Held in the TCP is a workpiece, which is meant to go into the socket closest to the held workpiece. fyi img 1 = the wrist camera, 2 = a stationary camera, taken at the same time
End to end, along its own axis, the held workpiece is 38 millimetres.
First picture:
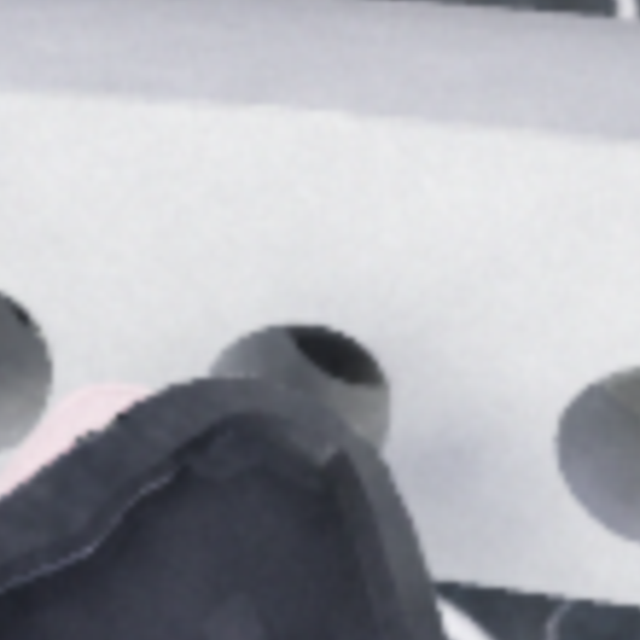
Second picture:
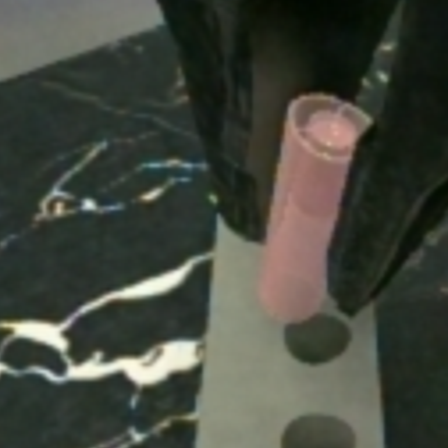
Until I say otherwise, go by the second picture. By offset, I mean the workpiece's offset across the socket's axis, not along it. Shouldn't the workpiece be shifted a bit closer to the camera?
No

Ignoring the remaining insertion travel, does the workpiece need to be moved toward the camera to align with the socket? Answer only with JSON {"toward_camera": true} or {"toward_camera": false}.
{"toward_camera": false}

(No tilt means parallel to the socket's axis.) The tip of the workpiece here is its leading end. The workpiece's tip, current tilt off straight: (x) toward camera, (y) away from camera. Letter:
y

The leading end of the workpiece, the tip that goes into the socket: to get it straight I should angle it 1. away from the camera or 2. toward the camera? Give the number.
2

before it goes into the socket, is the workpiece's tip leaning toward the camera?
no

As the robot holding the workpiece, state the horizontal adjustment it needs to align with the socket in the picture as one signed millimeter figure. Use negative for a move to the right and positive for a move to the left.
-4.6 mm

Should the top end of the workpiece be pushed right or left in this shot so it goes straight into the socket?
Left.

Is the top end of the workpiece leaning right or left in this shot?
Right.

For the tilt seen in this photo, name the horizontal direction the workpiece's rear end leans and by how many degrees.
Right, 12°
